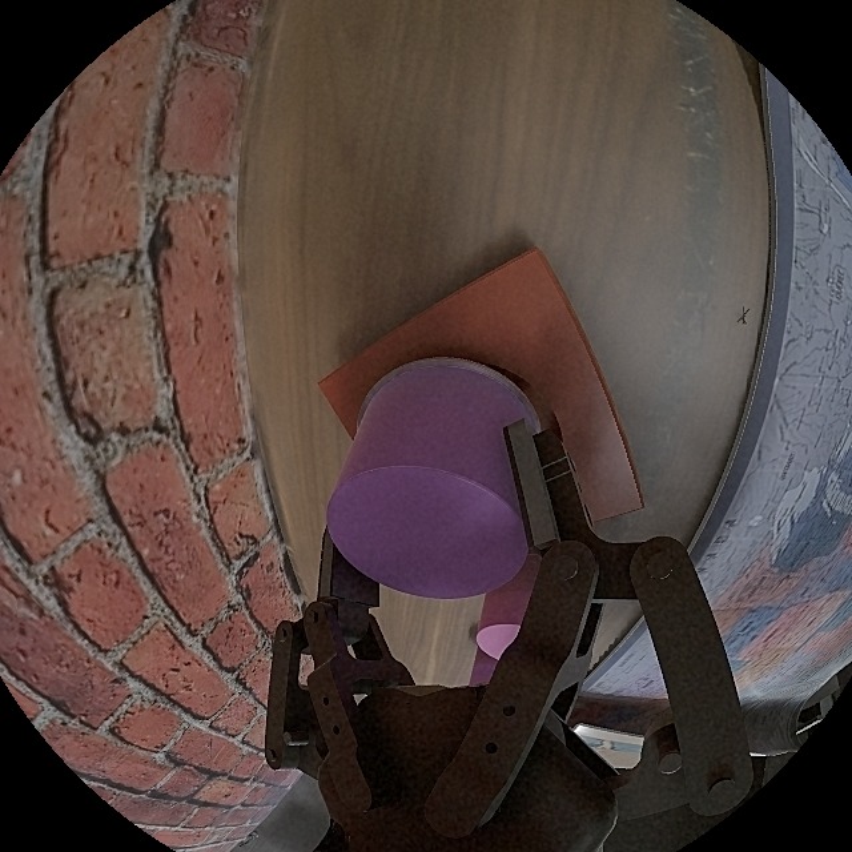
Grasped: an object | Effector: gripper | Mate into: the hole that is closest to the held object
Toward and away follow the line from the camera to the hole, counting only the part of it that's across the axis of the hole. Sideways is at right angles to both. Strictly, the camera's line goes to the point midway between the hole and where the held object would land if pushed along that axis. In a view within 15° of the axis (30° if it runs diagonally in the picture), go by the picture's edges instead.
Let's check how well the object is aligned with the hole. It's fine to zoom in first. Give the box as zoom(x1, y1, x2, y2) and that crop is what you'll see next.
zoom(250, 250, 650, 650)
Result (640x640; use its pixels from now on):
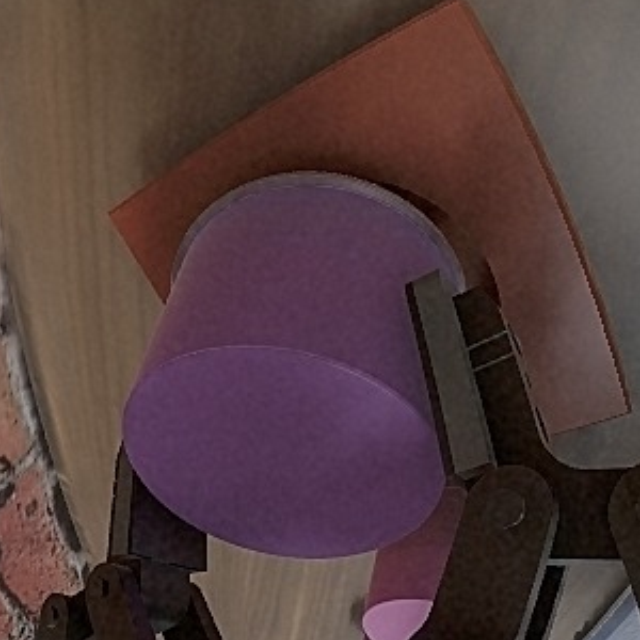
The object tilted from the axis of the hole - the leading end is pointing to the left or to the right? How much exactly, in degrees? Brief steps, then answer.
Leading end at [316, 312]
50 mm back along its center line: [279, 466]
If it were straight, that would be at [225, 440]
The difference has a component of 59.1 px to the right
At about 5.47 px/mm, that's 59.1 / 5.47 = 10.8 mm
Its tail end leans asin(10.8 / 50) = 12° that way, so its leading end points to the left
Answer: Left, 12°
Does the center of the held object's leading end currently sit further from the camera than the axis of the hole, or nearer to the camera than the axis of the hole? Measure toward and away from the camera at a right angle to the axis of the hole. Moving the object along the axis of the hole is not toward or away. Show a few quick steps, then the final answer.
Leading end at [316, 312], hole at [358, 317]
Gap along the axis ≈ 13.3 mm
Pushed straight in, it lands at [332, 289]
Its miss has a component of 10.1 px nearer to the camera
Scale that way ≈ 3.07 px/mm
Offset = 10.1 / 3.07 = 3.3 mm
Answer: Nearer
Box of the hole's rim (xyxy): [231, 178, 501, 427]
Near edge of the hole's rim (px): [431, 202]
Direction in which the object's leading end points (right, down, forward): [0.18, -0.52, 0.84]
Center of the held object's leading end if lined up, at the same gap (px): [344, 342]
